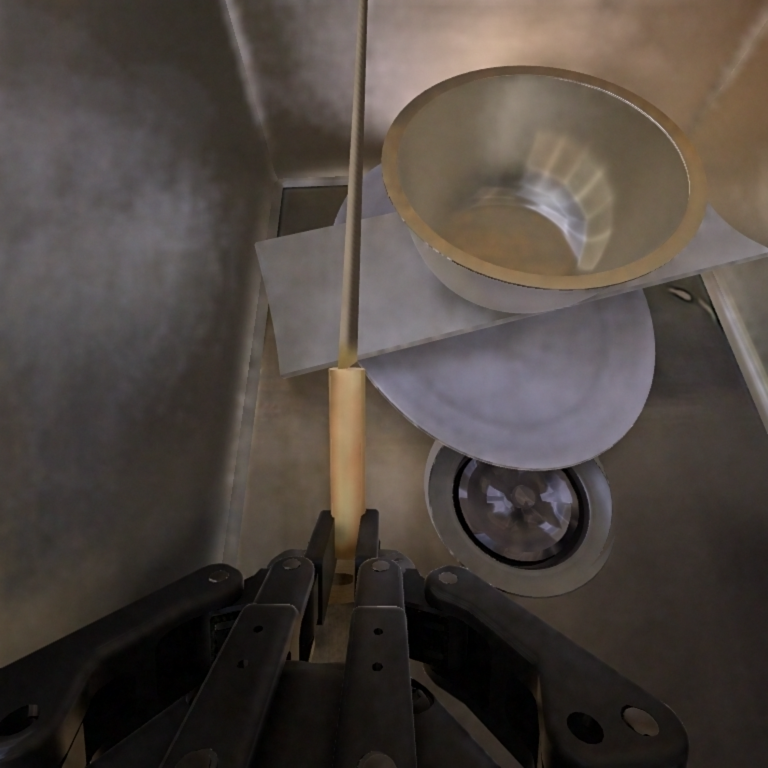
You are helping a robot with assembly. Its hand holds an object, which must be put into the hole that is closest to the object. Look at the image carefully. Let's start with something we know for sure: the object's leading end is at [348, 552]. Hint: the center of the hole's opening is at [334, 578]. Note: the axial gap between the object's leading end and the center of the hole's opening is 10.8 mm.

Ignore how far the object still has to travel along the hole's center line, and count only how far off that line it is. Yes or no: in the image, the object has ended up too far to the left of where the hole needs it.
No
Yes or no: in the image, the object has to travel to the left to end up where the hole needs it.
Yes
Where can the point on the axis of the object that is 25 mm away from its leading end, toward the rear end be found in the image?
[349, 490]
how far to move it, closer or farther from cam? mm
farther, 2.9 mm
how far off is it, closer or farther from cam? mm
closer, 2.9 mm
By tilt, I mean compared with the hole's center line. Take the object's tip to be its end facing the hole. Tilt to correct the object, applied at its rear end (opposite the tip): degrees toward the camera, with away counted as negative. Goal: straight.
-14°
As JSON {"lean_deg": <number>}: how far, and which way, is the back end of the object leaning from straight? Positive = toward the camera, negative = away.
{"lean_deg": 14}
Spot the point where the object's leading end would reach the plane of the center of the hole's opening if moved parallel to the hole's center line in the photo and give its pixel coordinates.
[348, 581]
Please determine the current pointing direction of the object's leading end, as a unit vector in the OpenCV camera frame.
[-0.03, 0.99, 0.15]
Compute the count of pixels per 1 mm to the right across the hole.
2.6
